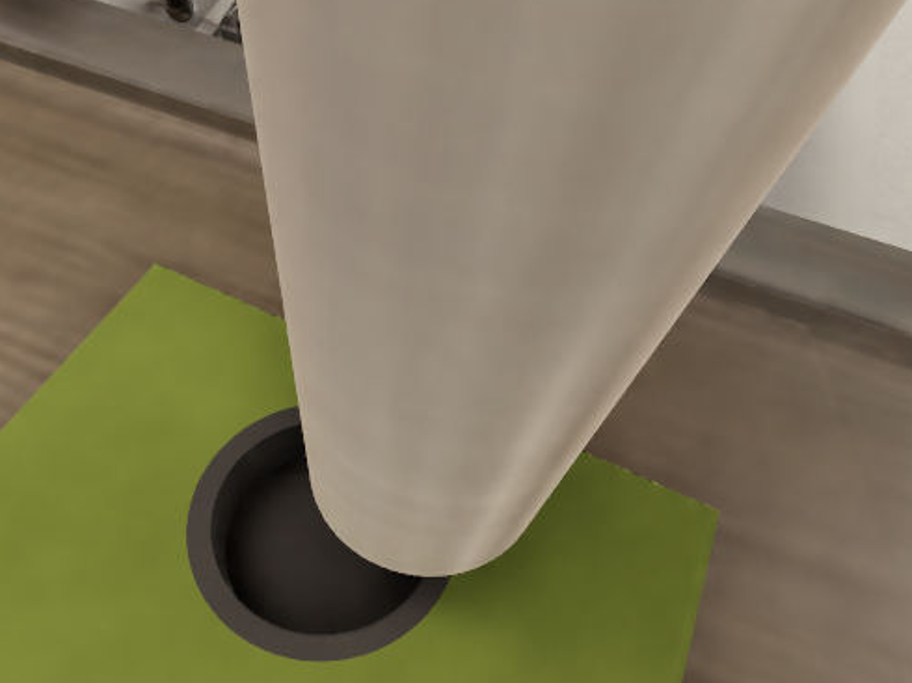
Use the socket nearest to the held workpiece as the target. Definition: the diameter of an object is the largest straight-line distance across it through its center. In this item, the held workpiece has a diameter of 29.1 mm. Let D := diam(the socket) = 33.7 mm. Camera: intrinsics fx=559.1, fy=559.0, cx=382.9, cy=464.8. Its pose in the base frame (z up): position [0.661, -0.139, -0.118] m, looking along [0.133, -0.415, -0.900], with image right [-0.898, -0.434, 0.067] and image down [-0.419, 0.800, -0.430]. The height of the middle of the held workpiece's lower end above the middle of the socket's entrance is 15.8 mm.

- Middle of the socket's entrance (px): (325, 519)
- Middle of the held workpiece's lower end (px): (424, 465)
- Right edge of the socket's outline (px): (437, 532)
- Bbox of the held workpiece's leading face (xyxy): [310, 374, 538, 577]
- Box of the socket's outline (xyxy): [211, 421, 437, 635]
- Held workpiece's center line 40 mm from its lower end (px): (493, 172)
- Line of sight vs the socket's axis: 20°
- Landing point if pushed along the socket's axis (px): (411, 510)

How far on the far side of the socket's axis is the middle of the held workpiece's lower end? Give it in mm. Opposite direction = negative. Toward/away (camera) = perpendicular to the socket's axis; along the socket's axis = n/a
3

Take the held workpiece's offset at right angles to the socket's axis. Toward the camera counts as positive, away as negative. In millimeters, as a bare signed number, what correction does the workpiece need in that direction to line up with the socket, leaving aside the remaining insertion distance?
3

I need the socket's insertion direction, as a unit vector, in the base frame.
[0.00, 0.00, -1.00]

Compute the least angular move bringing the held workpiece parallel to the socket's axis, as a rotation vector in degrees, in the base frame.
[-2, -2, 0]

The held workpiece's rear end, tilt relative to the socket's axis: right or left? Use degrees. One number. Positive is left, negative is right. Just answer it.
2

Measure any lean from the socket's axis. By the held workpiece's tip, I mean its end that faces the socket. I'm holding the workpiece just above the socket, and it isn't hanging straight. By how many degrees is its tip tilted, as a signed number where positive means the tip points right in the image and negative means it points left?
2°

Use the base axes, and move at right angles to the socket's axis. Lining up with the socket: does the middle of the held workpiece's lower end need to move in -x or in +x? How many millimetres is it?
+x, 11 mm

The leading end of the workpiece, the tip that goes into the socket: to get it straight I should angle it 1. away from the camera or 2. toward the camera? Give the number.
1
